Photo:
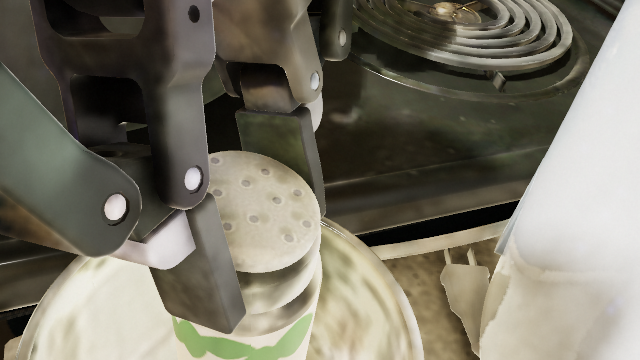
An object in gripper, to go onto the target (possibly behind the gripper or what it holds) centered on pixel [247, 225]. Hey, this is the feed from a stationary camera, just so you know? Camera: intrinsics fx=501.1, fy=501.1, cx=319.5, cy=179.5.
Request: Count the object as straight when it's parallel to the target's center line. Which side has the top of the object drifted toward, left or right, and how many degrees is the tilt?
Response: Right, 12°

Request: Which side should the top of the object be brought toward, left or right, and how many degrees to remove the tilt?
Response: Left, 12°

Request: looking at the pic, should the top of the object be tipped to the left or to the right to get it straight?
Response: left
